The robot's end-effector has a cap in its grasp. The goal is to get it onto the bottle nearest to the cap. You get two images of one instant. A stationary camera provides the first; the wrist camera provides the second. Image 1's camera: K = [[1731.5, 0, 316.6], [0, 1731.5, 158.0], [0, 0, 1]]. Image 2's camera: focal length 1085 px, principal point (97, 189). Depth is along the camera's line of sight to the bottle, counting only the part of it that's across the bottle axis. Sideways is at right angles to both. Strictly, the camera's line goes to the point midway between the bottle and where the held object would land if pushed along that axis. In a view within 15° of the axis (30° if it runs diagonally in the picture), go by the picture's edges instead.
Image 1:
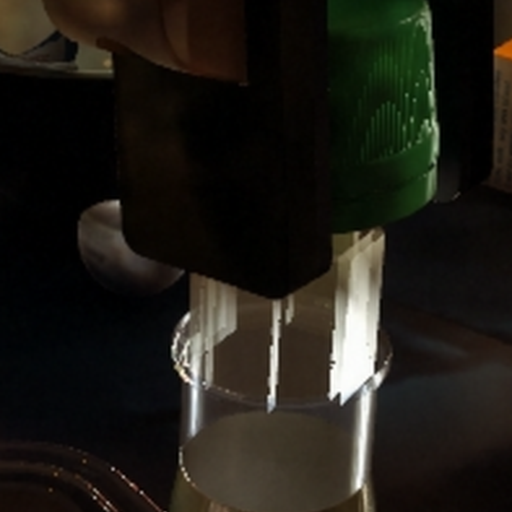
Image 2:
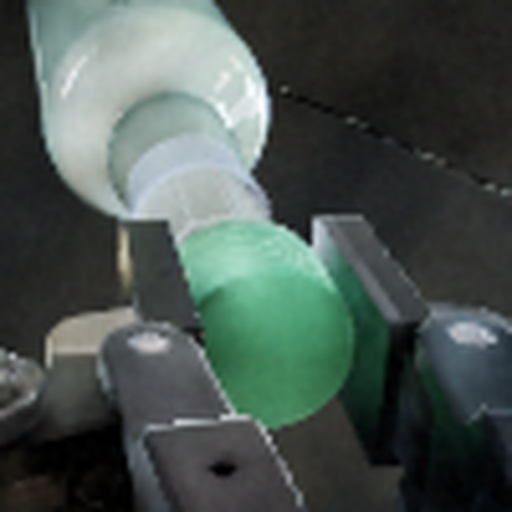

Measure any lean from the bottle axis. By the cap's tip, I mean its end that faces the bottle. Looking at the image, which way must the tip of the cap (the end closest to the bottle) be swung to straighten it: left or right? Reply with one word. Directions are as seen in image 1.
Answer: left

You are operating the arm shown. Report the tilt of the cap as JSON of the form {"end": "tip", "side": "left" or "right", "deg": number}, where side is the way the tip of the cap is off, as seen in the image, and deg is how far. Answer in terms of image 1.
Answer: {"end": "tip", "side": "right", "deg": 7}

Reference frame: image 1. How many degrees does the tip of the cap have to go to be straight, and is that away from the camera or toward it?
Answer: 3°, away from the camera

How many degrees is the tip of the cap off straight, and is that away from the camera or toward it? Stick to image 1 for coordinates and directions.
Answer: 3°, toward the camera

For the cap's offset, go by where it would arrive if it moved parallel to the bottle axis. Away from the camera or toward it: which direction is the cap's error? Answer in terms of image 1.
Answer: Away from the camera.

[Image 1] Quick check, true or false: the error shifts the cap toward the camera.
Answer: False

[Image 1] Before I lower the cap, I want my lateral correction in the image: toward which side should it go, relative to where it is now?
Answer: The left.

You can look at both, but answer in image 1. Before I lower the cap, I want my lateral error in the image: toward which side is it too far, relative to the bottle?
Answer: The right.
